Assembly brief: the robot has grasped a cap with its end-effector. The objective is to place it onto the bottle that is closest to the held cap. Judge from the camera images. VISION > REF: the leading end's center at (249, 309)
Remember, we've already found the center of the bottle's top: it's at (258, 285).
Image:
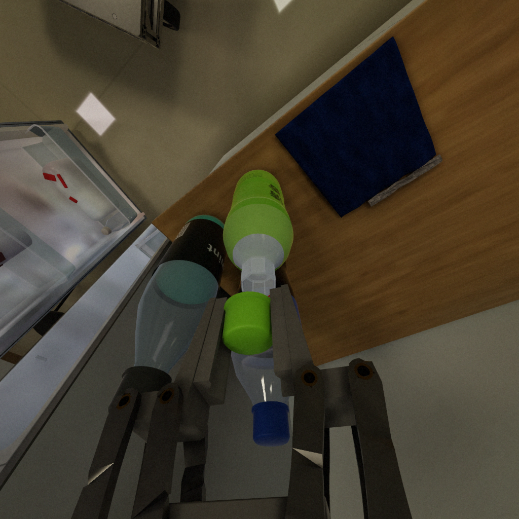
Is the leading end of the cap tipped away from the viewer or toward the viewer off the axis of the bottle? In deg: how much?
2° toward
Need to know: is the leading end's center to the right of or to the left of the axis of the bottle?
Left
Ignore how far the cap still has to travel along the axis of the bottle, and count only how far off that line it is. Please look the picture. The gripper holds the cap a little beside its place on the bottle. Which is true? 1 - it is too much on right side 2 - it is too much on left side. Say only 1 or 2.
2
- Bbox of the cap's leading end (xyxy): [223, 291, 275, 325]
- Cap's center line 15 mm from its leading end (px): (249, 330)
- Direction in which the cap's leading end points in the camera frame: [-0.02, -0.60, 0.80]
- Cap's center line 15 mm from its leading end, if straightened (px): (248, 329)
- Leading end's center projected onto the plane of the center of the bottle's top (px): (250, 286)
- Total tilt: 2°
